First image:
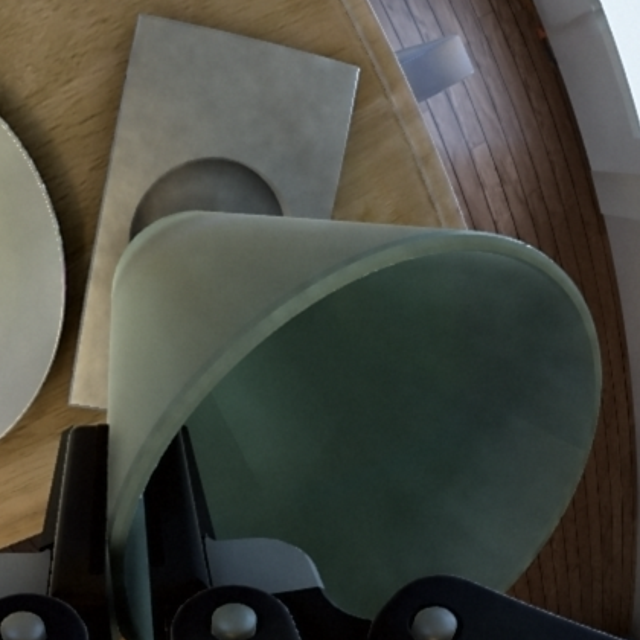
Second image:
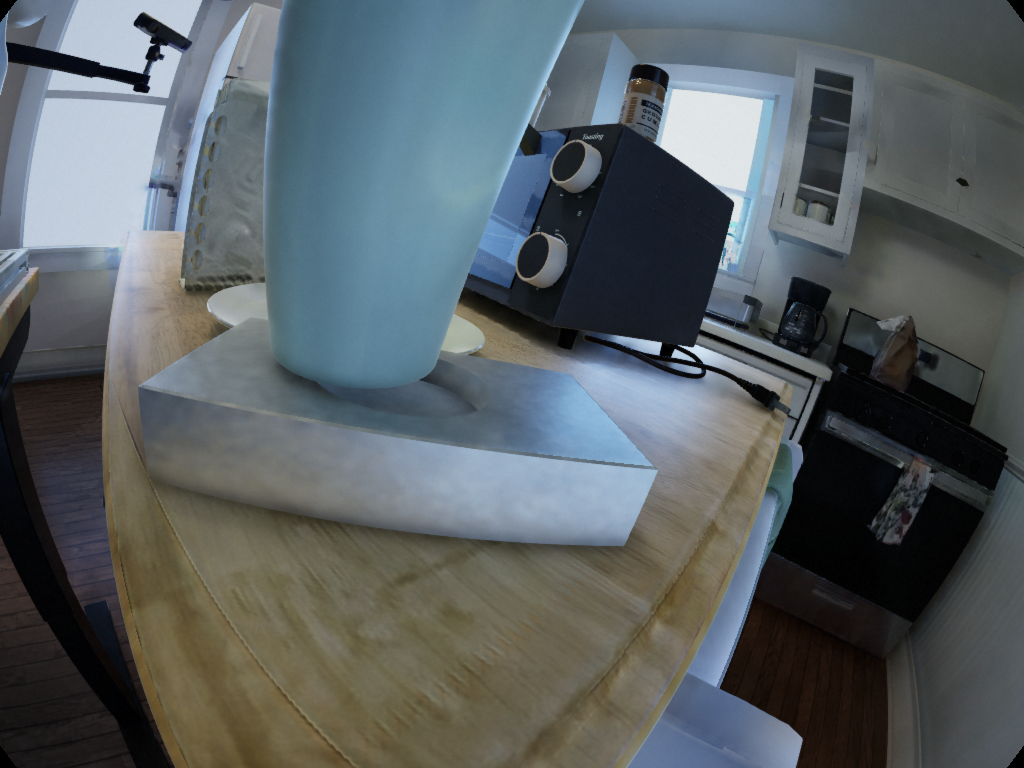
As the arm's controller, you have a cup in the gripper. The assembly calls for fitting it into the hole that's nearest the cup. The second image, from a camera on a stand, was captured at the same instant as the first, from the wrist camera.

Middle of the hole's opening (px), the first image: (213, 241)
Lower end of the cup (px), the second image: (354, 349)
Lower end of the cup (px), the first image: (191, 290)
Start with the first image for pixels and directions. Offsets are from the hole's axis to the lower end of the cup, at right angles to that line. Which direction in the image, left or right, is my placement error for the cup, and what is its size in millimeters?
Left, 8.1 mm
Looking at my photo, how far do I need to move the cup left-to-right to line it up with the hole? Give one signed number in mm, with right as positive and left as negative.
+8.1 mm
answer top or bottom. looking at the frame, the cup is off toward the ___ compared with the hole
bottom
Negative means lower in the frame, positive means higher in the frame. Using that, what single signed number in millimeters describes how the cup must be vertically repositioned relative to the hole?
+15.6 mm
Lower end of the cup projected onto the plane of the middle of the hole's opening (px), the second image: (352, 362)
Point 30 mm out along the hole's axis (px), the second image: (419, 282)
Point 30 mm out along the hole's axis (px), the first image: (232, 259)
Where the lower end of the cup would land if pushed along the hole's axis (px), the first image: (190, 287)
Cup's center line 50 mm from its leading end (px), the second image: (378, 191)
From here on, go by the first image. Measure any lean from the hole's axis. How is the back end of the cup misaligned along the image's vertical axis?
Tilted down
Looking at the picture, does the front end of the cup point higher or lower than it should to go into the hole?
higher
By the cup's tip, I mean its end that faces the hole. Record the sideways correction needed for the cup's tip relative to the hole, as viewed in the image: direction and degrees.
Right, 5.9°
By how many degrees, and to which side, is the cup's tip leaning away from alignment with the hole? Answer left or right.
5.9 degrees, left
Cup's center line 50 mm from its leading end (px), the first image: (240, 343)
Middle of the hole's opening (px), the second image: (401, 376)
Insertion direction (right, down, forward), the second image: [-0.24, 0.92, 0.30]
